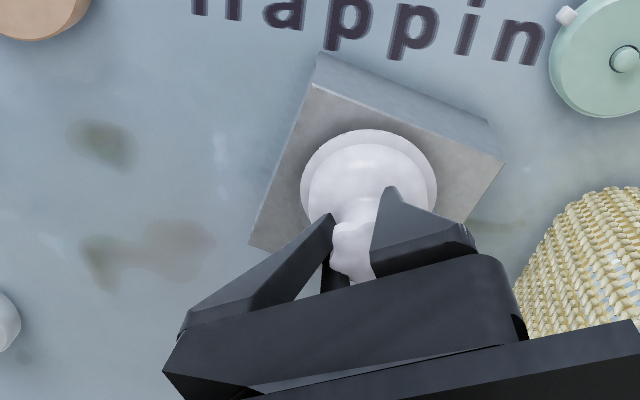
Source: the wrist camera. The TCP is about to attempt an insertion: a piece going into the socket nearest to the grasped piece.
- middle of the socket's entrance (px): [367, 210]
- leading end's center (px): [367, 190]
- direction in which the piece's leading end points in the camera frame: [0.08, -0.52, 0.85]
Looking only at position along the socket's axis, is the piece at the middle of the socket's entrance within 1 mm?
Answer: no
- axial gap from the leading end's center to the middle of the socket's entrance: 5.2 mm
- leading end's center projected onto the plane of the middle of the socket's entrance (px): [367, 183]
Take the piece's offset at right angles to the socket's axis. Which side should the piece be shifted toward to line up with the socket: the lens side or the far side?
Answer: the far side
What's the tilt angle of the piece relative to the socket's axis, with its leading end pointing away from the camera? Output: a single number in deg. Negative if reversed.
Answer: 2
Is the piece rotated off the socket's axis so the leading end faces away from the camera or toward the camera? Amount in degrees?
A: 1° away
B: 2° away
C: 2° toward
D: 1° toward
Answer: B
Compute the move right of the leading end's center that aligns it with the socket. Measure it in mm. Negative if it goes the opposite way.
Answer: -0.1
